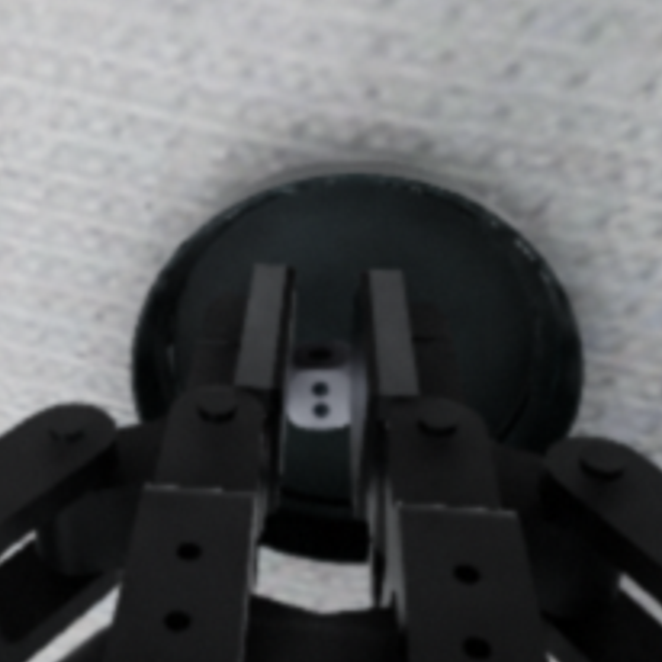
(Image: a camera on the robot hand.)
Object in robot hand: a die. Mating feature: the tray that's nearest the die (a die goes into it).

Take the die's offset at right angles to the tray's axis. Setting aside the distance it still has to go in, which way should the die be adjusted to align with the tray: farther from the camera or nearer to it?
Farther
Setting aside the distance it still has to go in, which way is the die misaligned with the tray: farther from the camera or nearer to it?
Nearer
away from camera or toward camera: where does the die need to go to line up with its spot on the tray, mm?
away from camera, 6.4 mm
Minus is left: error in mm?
-4.7 mm
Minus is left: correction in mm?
4.7 mm
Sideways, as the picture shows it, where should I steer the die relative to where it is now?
Further right
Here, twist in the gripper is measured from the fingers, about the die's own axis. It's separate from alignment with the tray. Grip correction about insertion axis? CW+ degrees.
+5.8°
